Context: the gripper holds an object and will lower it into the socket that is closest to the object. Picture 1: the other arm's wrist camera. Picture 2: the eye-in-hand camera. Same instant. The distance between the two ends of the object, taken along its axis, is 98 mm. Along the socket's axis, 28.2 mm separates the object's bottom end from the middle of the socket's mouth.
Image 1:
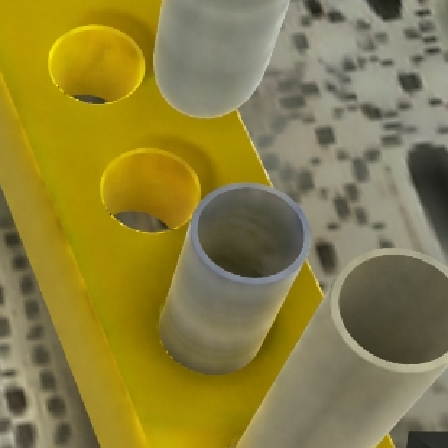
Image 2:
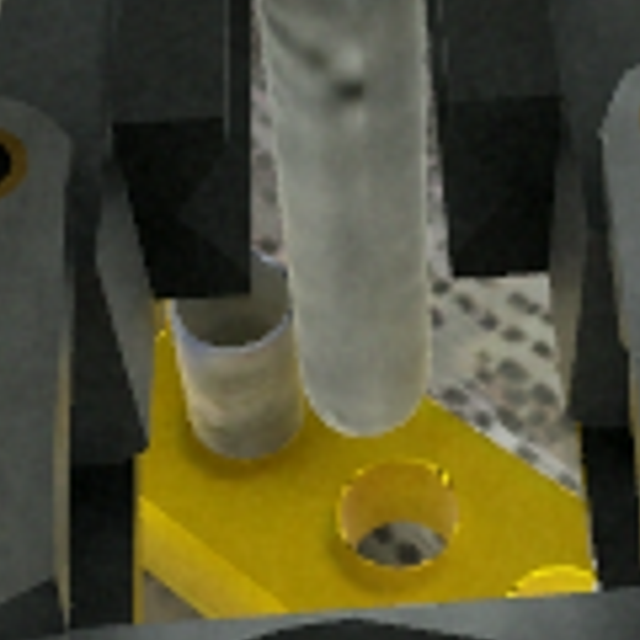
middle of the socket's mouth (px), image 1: (150, 190)
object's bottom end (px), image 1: (203, 83)
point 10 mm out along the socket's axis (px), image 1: (161, 152)
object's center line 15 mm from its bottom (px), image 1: (220, 17)
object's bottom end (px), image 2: (367, 400)
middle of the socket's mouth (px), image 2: (398, 511)
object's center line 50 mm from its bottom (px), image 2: (346, 89)
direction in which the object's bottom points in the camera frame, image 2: [0.02, 0.78, 0.62]
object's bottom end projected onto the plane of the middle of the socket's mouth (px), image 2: (375, 513)
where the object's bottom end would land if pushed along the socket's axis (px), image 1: (167, 198)
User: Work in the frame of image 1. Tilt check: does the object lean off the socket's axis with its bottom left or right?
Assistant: right
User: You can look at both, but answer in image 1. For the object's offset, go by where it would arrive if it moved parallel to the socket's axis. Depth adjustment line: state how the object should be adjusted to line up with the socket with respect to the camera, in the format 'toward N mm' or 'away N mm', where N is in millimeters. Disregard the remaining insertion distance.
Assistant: away 1 mm
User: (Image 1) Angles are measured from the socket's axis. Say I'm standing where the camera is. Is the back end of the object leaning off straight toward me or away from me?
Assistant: Toward
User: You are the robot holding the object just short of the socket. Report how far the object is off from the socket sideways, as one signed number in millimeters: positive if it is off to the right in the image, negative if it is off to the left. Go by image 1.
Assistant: +3 mm
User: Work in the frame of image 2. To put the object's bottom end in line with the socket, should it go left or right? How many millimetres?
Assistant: right, 3 mm
